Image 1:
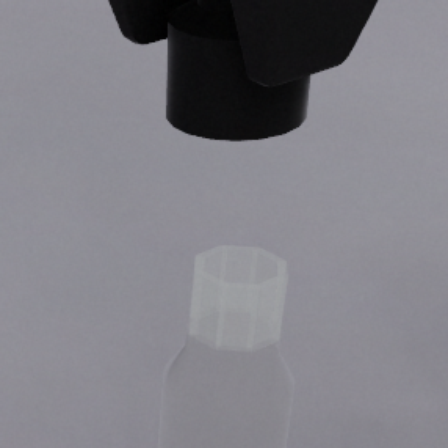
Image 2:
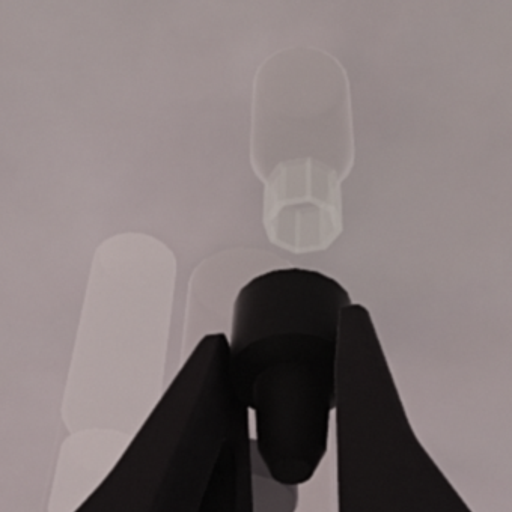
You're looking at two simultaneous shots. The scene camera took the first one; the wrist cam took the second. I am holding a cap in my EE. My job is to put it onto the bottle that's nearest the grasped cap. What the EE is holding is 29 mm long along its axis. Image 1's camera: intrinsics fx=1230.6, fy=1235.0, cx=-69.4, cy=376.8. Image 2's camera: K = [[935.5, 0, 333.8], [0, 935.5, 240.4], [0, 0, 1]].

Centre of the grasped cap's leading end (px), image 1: (235, 114)
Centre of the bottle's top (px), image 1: (241, 266)
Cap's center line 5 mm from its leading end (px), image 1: (237, 78)
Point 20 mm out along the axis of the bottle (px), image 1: (255, 135)
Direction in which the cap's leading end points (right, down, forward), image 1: [0.08, 0.82, 0.56]
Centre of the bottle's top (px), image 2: (302, 226)
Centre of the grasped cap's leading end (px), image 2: (293, 311)
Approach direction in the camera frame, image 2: [-0.03, -0.69, 0.72]
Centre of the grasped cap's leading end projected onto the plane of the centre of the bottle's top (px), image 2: (292, 205)
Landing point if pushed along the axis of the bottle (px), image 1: (219, 277)
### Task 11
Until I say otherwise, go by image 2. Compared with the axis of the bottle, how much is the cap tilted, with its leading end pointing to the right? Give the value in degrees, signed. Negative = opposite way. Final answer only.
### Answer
1
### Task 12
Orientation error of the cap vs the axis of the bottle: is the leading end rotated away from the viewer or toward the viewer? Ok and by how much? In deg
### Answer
3° away
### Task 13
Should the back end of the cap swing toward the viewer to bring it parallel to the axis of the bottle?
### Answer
No
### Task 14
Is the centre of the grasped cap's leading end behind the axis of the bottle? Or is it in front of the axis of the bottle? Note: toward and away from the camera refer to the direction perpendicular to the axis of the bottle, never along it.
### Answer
In front
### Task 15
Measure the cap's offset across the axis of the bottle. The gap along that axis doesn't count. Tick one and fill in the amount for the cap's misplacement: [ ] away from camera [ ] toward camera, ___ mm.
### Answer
Toward camera, 4.8 mm
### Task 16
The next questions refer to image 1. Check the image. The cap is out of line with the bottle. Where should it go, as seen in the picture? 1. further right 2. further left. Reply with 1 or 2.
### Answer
1
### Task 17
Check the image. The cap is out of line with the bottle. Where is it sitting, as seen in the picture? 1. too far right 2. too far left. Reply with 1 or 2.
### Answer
2
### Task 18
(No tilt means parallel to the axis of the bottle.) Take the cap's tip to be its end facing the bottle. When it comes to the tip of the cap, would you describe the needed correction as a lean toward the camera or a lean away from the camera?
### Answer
Toward
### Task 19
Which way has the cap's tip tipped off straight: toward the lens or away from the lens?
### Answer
Away from the lens, by 3°.
